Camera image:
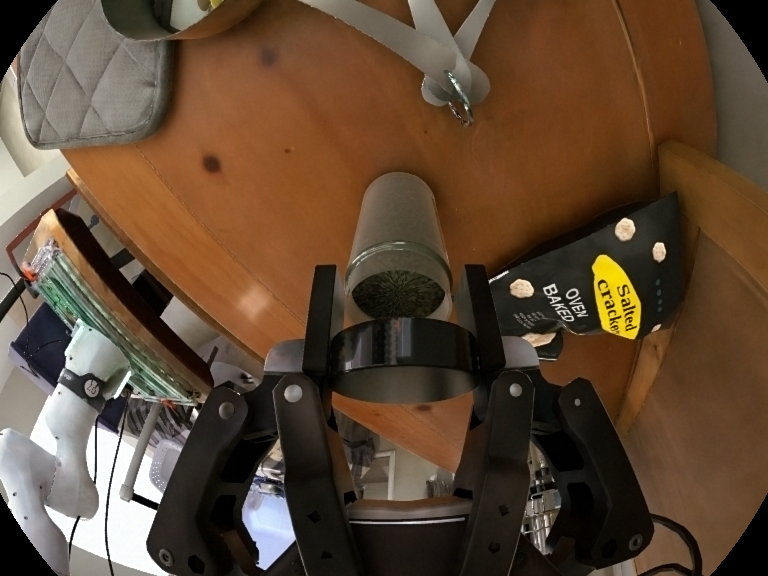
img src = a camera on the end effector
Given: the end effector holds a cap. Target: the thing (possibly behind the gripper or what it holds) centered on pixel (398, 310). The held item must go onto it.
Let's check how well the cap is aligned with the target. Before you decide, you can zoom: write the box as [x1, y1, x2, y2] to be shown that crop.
[190, 170, 490, 470]
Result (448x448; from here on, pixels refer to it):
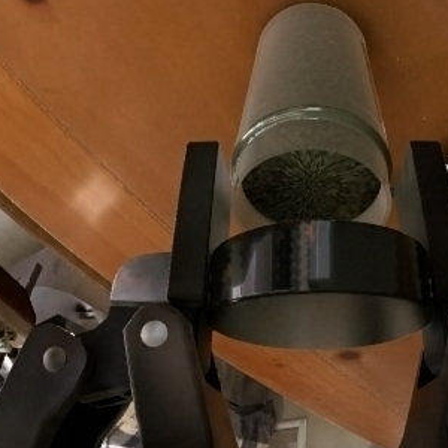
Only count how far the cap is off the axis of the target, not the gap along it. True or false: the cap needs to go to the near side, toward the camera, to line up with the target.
False
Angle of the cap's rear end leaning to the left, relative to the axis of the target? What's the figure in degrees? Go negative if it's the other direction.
-1
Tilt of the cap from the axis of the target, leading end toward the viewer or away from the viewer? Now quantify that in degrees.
toward, 15°
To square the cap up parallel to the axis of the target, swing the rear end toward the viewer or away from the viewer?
toward
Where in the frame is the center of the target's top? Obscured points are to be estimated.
x=310, y=209
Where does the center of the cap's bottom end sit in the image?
x=319, y=269
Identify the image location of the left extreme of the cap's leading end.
x=211, y=269
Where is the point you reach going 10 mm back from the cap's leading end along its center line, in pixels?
x=319, y=316
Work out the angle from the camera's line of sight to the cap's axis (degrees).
68°
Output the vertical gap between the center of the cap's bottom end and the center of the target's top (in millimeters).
22.5 mm
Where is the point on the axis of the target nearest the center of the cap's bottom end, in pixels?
x=310, y=284
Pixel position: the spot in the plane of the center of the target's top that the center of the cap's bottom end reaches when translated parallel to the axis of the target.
x=318, y=193
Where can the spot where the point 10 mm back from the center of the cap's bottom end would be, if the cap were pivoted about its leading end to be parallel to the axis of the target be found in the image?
x=319, y=311
